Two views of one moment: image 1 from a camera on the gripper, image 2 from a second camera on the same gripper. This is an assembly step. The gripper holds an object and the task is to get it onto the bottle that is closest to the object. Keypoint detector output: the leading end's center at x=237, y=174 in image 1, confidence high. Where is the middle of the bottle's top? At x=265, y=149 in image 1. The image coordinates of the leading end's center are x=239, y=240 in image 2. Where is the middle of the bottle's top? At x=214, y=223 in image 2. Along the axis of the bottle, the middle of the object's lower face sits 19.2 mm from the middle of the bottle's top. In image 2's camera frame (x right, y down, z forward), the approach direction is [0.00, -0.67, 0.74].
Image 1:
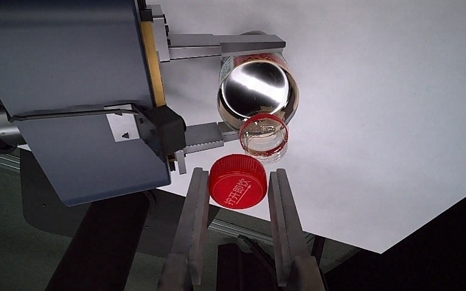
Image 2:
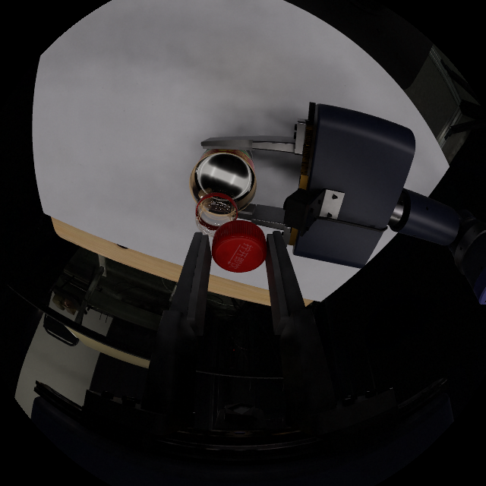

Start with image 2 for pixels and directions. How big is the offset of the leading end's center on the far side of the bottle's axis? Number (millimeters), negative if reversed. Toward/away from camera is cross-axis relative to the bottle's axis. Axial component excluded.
-4
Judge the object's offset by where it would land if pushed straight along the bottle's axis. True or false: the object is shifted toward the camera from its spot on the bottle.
True
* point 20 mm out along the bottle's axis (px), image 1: x=269, y=173
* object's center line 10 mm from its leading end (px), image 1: x=237, y=188
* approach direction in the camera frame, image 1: [-0.01, -0.61, 0.79]
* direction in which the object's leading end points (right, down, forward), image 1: [0.01, -0.62, 0.79]
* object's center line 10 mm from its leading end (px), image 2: x=239, y=253
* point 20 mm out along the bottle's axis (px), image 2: x=210, y=244
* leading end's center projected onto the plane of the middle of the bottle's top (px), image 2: x=239, y=221
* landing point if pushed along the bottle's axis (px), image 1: x=237, y=151
